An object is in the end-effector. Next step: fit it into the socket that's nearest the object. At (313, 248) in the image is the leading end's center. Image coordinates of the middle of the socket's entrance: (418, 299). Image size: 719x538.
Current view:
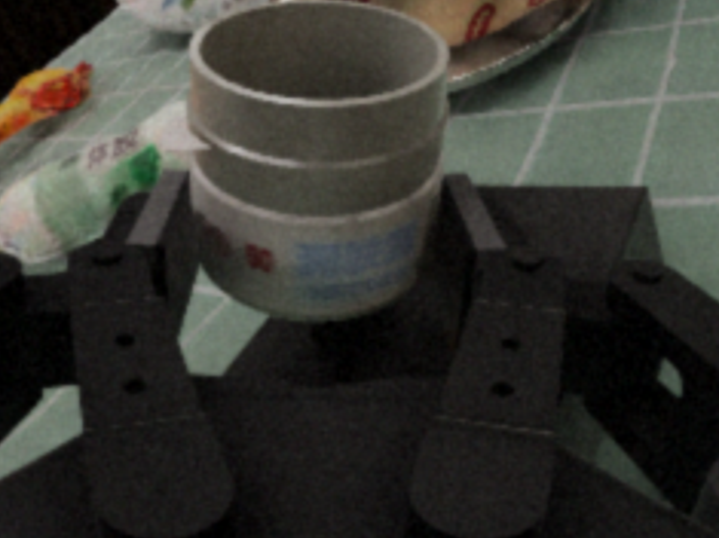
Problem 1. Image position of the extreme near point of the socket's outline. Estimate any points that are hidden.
(463, 372)
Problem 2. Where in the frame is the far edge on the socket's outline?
(382, 242)
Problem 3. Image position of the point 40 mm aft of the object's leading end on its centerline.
(318, 74)
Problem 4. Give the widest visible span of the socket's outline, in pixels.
235 px
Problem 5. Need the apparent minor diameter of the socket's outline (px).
152 px
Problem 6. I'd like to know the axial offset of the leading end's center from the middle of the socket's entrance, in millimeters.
21.8 mm
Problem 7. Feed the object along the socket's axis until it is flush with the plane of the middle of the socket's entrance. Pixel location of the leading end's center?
(354, 317)
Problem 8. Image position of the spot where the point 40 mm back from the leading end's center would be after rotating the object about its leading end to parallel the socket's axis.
(224, 90)
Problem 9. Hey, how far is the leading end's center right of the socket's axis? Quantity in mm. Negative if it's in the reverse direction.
-14.2
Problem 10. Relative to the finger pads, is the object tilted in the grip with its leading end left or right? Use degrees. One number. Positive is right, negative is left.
0
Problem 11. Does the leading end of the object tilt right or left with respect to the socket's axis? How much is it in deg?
Left, 24°
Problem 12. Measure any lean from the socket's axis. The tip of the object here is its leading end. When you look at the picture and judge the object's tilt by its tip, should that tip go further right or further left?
The tip should go further right.
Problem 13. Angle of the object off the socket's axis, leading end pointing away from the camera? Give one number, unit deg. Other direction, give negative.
8
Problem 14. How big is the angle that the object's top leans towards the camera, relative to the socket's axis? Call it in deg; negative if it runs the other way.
8
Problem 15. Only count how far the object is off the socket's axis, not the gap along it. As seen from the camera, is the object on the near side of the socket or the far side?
far
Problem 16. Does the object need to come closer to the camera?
Yes.
